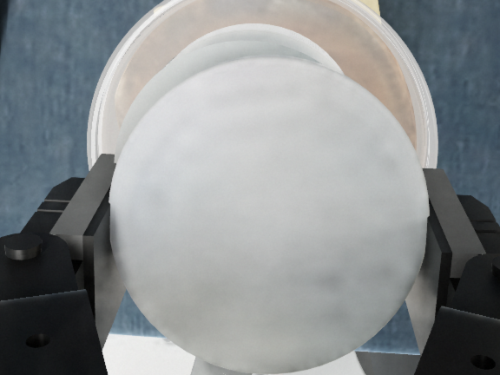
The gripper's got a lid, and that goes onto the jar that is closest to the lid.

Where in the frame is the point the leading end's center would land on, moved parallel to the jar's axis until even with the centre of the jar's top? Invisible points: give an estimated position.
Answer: [269, 193]

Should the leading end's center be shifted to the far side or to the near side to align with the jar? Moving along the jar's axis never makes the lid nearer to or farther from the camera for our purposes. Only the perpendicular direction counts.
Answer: Near side

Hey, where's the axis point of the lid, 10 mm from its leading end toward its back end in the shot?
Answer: [268, 218]

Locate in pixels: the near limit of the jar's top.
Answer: [260, 39]

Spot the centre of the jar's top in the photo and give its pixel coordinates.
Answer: [246, 172]

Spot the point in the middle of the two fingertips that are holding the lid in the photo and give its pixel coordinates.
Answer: [269, 216]

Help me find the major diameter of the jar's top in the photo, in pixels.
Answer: 268

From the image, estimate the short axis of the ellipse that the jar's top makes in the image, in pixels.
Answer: 258

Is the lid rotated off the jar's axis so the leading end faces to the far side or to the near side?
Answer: Far side

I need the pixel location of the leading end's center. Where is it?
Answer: [268, 204]

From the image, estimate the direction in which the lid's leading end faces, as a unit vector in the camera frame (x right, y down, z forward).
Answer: [0.01, -0.07, 1.00]
